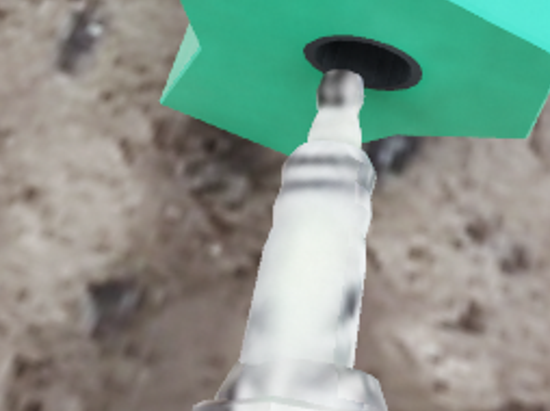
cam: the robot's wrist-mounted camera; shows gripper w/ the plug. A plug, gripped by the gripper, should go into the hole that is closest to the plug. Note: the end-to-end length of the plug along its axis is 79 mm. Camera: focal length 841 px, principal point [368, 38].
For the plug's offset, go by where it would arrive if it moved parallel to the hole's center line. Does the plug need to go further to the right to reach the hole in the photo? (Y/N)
Y
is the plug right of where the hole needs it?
no
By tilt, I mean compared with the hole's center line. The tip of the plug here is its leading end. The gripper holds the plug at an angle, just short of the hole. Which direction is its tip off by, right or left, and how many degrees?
Left, 6 degrees
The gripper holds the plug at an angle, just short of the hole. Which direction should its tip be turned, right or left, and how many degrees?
Right, 6 degrees
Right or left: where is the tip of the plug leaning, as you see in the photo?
left
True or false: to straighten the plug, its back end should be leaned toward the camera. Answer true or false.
false
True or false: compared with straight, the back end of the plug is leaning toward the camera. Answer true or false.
true
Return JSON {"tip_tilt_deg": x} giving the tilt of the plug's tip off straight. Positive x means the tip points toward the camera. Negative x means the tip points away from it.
{"tip_tilt_deg": -9}
